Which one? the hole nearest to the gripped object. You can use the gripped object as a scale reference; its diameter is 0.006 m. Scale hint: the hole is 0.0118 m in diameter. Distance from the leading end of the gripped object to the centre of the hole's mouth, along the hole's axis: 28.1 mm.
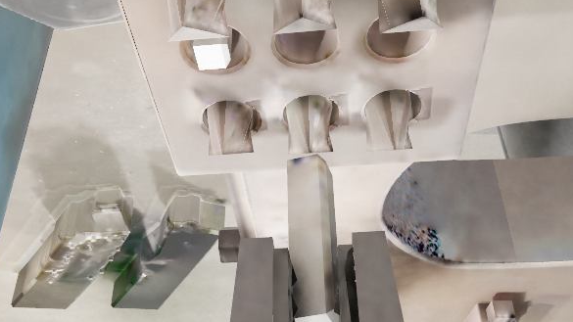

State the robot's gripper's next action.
It's lined up and straight, so push it straight in.
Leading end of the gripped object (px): (310, 167)
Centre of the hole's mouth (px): (306, 44)
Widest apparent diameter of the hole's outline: 65 px
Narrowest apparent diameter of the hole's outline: 48 px
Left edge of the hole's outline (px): (273, 45)
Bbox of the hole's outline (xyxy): [274, 19, 339, 67]
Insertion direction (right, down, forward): [-0.02, -0.81, 0.59]
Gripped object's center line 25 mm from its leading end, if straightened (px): (317, 313)
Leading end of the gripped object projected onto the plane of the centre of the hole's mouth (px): (305, 43)
